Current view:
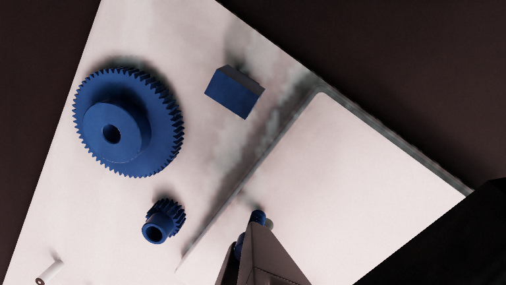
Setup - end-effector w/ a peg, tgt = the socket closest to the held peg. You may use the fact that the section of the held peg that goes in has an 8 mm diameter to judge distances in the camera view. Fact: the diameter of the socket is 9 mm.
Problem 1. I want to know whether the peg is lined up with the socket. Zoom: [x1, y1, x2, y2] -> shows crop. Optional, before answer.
[210, 160, 310, 260]
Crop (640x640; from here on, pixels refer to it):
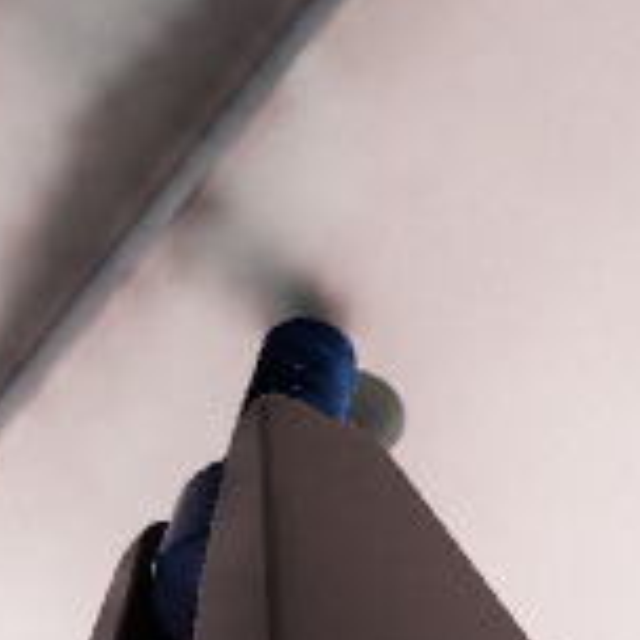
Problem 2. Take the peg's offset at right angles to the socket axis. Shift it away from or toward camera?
Away
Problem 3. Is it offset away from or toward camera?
Toward
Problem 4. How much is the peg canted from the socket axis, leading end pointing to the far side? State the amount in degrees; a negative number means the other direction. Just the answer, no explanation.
0
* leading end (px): (309, 356)
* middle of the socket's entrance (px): (352, 413)
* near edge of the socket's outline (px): (363, 372)
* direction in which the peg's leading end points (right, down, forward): [0.19, -0.37, 0.91]
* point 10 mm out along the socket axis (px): (332, 492)
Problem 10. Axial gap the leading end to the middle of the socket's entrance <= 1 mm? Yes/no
no
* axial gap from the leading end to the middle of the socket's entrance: 2.8 mm
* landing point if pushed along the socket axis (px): (315, 336)
